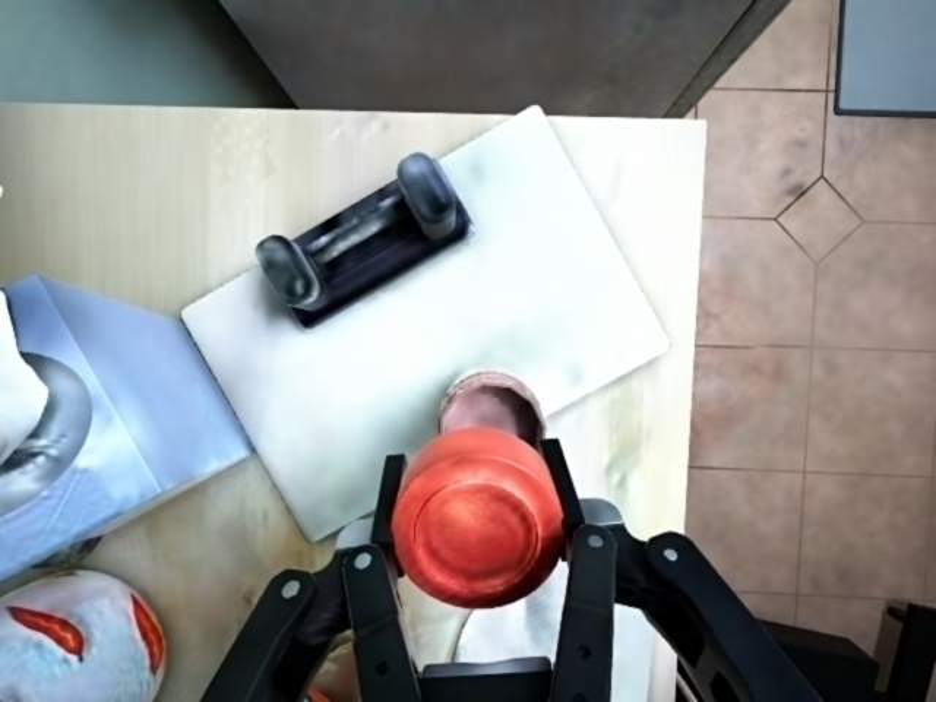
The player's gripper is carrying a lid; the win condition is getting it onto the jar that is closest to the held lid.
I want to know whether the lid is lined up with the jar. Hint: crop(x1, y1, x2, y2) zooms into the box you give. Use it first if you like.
crop(310, 270, 650, 610)
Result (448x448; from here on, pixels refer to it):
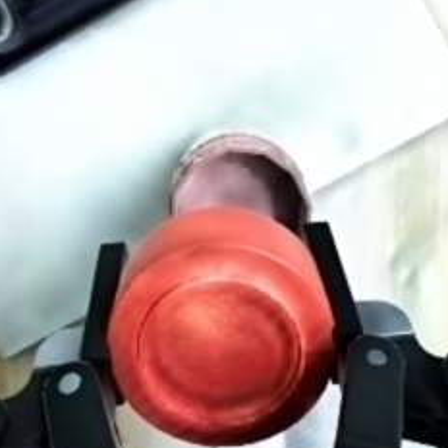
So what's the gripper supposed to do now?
Swing the lid's back end 9.6 degrees toward the viewer, pivoting on its leading end. Shift the lid 7.4 mm to the right and 13.4 mm toward the viewer. Then push it straight on.
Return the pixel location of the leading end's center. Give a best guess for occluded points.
(221, 304)
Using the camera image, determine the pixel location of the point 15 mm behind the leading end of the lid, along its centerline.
(221, 338)
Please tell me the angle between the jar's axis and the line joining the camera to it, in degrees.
13.3
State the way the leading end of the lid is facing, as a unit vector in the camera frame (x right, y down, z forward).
[0.02, -0.19, 0.98]
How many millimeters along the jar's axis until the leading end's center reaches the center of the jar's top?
Can't tell exactly from nearly end-on: roughly 34 to 54 mm. A look from the side would help.
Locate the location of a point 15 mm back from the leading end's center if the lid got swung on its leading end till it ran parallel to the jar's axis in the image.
(221, 328)
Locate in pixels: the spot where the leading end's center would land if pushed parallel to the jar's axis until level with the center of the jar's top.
(221, 258)
